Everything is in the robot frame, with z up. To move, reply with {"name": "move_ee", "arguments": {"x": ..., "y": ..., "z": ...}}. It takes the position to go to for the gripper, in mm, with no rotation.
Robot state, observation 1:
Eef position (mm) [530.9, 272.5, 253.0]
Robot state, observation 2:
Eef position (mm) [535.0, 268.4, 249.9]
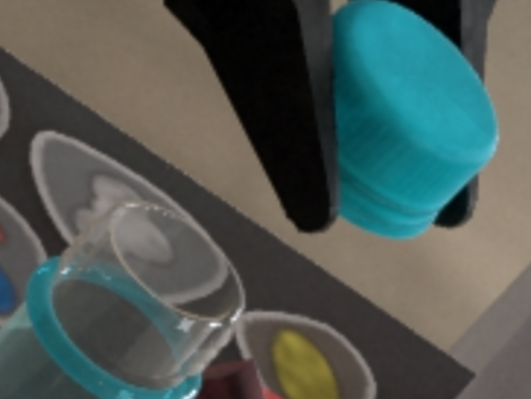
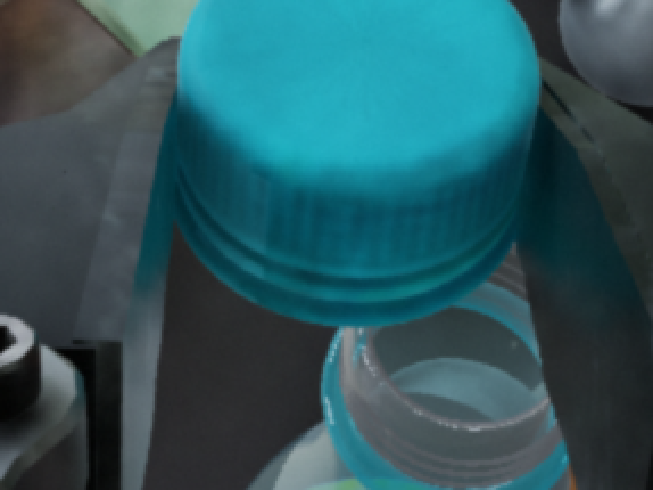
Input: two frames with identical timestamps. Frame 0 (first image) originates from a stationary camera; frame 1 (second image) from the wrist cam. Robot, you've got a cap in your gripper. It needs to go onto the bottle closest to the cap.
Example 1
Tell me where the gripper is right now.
[535.0, 268.4, 249.9]
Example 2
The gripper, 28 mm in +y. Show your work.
Now at [535.0, 268.4, 249.9]
Move by [0.0, 28.0, 0.0]
x: 535.0 + 0.0 = 535.0
y: 268.4 + 28.0 = 296.4
z: 249.9 + 0.0 = 249.9
Answer: {"name": "move_ee", "arguments": {"x": 535.0, "y": 296.4, "z": 249.9}}
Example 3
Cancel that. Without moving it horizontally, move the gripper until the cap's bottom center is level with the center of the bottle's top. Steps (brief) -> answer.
Now at [535.0, 268.4, 249.9]
Move by [0.0, 0.0, -25.5]
x: 535.0 + 0.0 = 535.0
y: 268.4 + 0.0 = 268.4
z: 249.9 - 25.5 = 224.4
Answer: {"name": "move_ee", "arguments": {"x": 535.0, "y": 268.4, "z": 224.4}}
